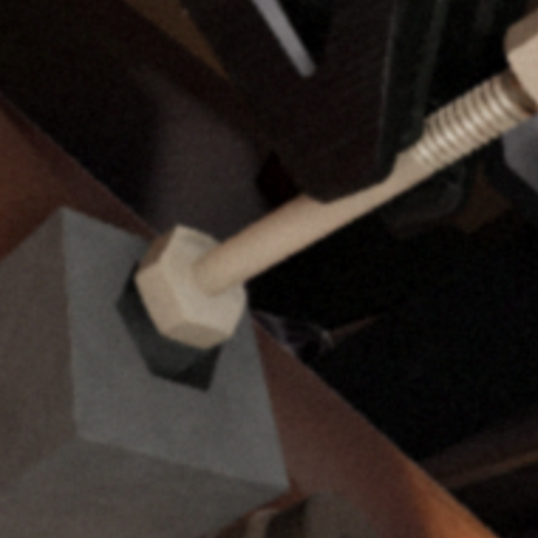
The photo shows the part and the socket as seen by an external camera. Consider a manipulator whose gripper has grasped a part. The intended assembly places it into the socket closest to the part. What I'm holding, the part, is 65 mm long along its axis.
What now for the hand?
Swing the part's rear end 5° toward the top of the picture and 4° to the far side, pivoting on its leading end. Shift the part 2.8 mm toward the bottom of the picture. Then slide it straight in.
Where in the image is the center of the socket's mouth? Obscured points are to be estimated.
(170, 324)
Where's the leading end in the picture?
(177, 295)
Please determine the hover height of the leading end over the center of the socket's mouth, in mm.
3.7
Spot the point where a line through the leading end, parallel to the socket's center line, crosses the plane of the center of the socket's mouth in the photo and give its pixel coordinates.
(161, 307)
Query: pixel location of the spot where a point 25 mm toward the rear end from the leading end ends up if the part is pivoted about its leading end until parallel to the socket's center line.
(300, 202)
